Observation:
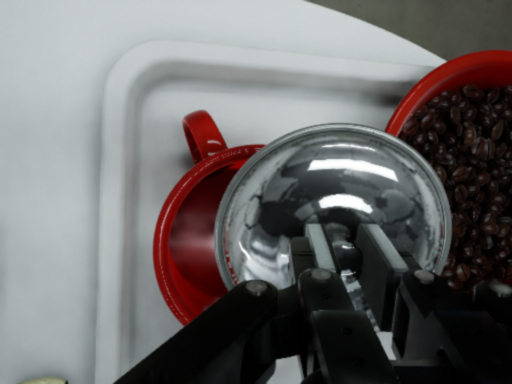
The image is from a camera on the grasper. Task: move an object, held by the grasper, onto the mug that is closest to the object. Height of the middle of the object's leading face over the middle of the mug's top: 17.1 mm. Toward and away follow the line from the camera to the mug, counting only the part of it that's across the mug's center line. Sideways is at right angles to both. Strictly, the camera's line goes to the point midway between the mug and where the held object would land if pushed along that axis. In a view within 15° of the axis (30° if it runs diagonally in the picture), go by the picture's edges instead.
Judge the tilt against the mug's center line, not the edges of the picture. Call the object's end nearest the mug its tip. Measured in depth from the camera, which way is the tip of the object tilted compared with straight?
Away from the camera
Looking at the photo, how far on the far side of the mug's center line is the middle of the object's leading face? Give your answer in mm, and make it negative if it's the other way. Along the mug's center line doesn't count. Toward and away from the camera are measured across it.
21.8
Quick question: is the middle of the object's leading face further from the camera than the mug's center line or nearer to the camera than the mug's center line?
further
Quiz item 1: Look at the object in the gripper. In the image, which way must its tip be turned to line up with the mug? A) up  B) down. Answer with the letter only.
B
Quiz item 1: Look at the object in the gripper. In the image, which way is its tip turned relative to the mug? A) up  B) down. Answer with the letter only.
A
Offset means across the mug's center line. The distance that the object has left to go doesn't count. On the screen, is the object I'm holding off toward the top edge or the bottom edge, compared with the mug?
top
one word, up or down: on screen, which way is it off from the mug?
up
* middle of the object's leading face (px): x=331, y=239
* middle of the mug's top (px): x=261, y=248
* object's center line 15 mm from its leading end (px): x=338, y=255
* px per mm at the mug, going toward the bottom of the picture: 2.3
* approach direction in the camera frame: [-0.21, 0.01, 0.98]
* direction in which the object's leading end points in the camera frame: [-0.02, -0.30, 0.96]
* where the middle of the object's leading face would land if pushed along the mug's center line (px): x=317, y=235
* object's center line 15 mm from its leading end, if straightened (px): x=346, y=243
